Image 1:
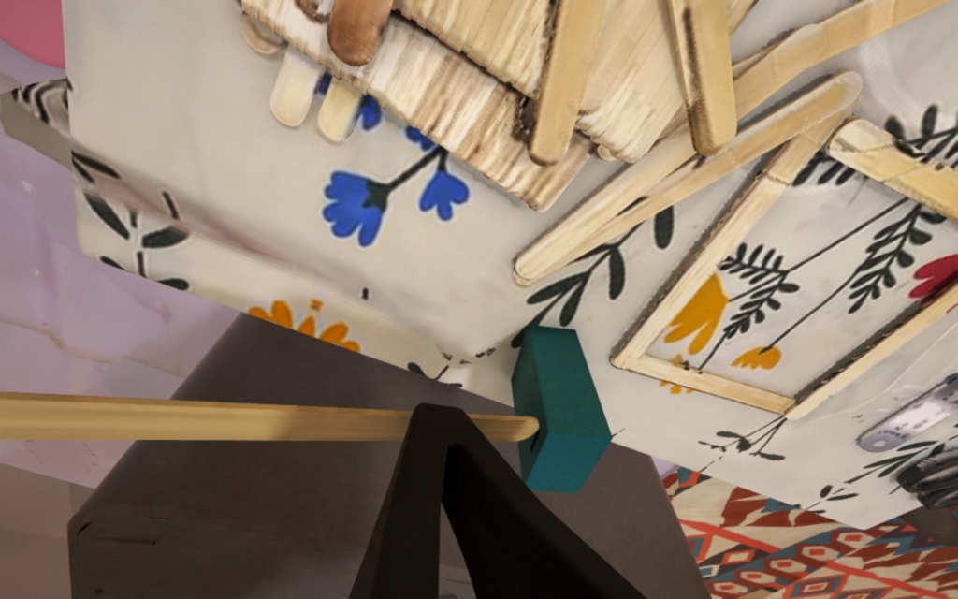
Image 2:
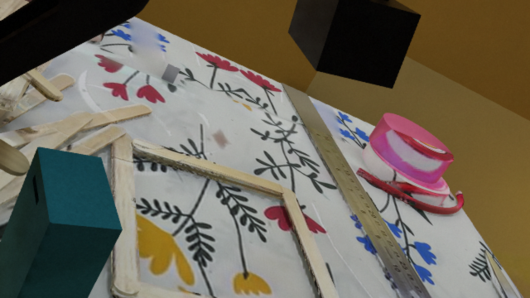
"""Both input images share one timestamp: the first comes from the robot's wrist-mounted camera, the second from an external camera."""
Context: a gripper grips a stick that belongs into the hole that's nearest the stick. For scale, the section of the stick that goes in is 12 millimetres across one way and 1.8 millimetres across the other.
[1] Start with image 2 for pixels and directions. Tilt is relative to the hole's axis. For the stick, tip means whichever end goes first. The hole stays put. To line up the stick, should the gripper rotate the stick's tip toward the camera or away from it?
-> Rotate the tip 5° away from the camera.
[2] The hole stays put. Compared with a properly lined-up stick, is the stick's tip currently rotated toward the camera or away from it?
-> The tip is rotated 5° toward the camera.
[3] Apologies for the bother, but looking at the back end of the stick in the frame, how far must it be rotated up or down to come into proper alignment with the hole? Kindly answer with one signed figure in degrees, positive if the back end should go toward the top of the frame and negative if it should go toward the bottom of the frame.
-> -24°
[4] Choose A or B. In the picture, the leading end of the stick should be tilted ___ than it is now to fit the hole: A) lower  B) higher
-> B
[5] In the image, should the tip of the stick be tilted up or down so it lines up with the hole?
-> up
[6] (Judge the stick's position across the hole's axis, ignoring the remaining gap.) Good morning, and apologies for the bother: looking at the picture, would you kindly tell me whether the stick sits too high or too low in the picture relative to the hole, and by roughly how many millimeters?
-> Too high, by 5.6 mm
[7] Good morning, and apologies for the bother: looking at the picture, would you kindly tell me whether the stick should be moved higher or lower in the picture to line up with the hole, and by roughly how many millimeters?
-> Lower, by 5.6 mm
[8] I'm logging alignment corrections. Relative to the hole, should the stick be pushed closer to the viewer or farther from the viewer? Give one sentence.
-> It should be pushed closer to the viewer.
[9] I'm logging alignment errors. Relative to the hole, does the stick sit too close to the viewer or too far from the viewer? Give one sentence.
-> It sits too far from the viewer.
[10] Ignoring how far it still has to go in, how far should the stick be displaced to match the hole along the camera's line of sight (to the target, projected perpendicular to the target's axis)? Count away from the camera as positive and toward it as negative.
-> -5.5 mm
